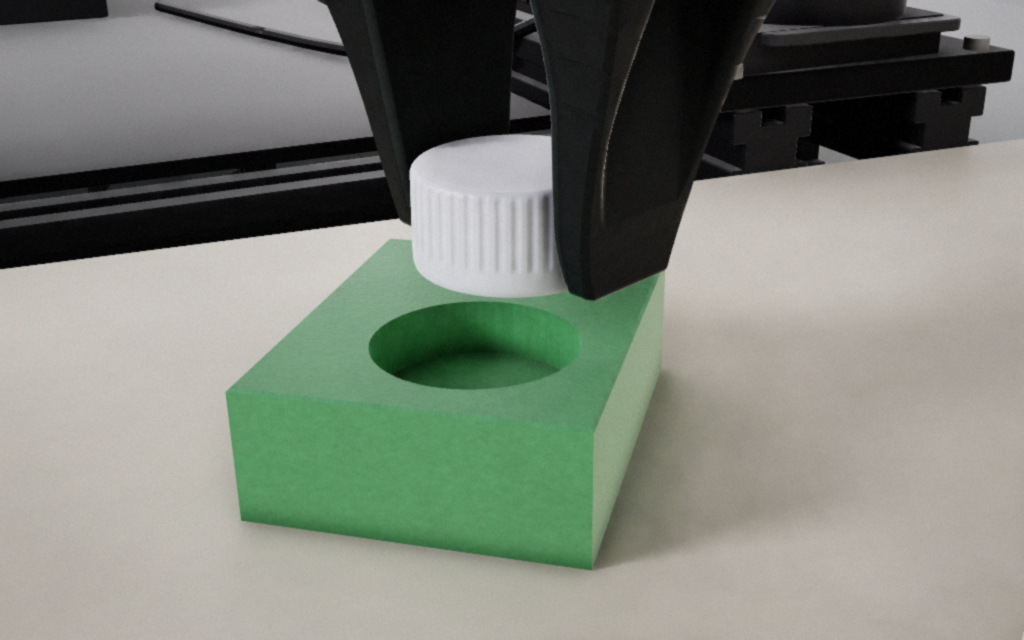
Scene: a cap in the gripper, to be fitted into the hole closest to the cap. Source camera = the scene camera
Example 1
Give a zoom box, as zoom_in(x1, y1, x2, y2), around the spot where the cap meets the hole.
zoom_in(240, 70, 740, 570)
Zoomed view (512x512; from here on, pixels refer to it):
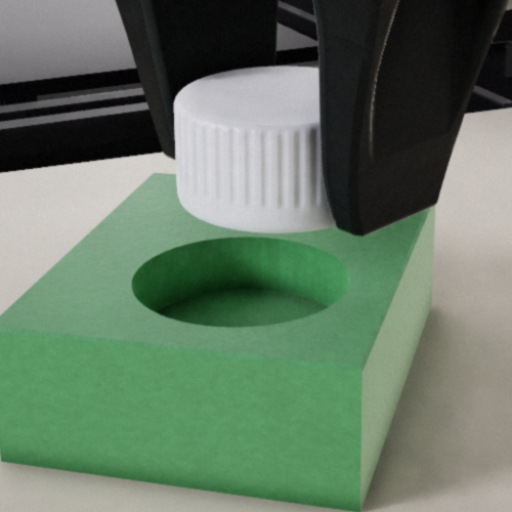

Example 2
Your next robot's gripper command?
Move the cap 7.1 mm to the left and 7.6 mm nearer to the camera. Then slide it straight in.
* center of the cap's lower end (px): (280, 192)
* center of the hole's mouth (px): (240, 278)
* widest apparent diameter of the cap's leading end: 205 px
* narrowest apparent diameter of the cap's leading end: 77 px
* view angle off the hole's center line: 66 degrees
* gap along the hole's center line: 12.8 mm
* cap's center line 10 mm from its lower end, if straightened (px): (279, 138)
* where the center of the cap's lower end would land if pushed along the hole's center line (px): (281, 260)
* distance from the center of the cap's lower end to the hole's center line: 10.4 mm
